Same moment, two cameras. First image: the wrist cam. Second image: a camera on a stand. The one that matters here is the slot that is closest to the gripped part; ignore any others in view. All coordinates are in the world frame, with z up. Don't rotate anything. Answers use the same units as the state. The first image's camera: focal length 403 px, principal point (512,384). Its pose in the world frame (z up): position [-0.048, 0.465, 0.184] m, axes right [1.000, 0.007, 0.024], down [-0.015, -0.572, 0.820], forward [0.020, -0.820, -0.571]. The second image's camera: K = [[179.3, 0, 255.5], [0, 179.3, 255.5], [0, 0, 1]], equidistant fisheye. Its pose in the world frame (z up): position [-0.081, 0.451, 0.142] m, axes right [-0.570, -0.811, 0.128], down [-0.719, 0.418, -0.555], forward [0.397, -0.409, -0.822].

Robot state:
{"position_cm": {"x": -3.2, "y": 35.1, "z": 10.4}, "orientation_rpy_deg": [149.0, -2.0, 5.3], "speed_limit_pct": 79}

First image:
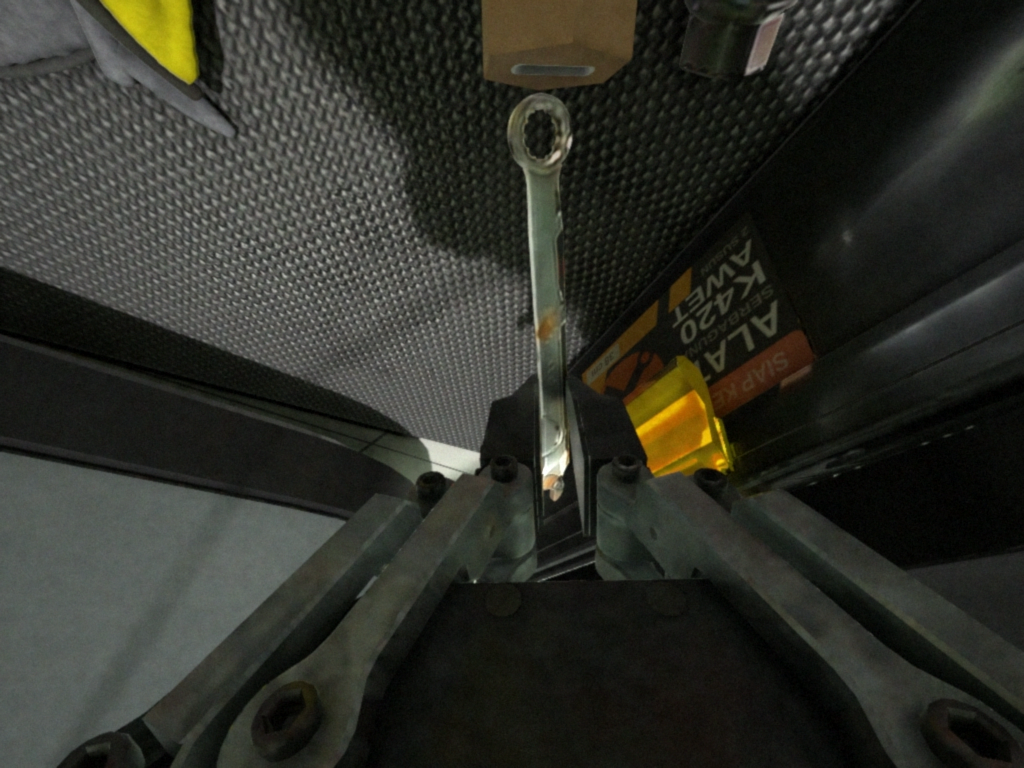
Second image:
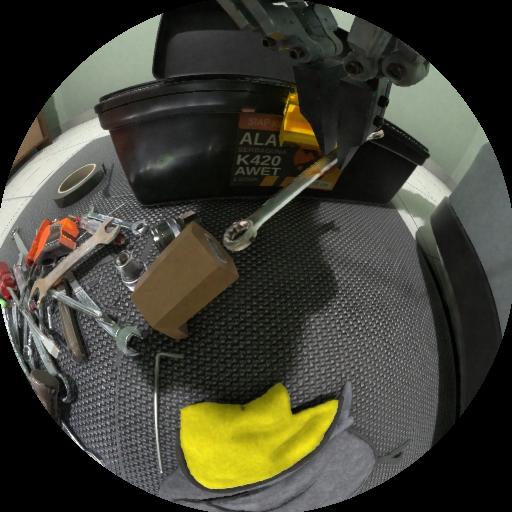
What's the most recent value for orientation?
[149.0, -2.0, 5.3]
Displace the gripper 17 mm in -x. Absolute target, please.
{"x": -4.9, "y": 35.1, "z": 10.4}
